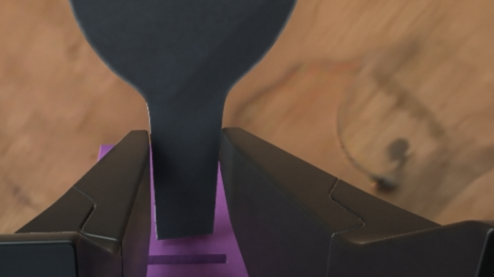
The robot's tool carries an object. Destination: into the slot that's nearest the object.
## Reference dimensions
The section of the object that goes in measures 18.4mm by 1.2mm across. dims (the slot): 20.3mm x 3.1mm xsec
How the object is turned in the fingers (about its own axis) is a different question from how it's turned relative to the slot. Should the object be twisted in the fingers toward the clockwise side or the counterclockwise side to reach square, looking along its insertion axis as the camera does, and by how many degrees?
the clockwise side, 7 degrees
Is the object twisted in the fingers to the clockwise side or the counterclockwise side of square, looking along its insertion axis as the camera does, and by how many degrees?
the counterclockwise side, 7 degrees
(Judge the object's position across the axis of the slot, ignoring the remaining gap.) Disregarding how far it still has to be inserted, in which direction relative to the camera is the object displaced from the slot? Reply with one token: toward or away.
away
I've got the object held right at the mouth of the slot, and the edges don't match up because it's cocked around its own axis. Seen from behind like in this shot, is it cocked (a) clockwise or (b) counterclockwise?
b
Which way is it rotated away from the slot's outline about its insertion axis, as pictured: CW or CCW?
CCW
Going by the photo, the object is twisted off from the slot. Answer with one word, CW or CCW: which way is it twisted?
CCW
